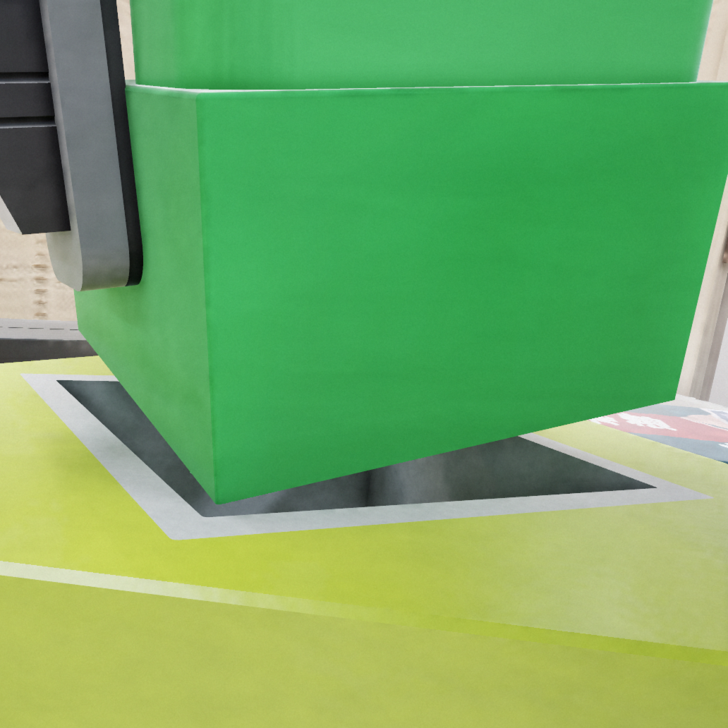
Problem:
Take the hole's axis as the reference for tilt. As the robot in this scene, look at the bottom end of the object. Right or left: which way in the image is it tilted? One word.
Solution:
right
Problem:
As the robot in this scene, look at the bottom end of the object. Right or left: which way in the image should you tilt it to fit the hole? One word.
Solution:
left
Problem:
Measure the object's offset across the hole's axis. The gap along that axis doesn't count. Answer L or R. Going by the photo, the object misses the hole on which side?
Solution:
R
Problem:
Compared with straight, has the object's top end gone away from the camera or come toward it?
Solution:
Toward
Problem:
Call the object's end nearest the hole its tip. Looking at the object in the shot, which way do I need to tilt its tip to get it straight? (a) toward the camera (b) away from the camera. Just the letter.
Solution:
a
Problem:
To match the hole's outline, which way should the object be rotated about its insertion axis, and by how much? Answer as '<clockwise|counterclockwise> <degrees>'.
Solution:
counterclockwise 1.6
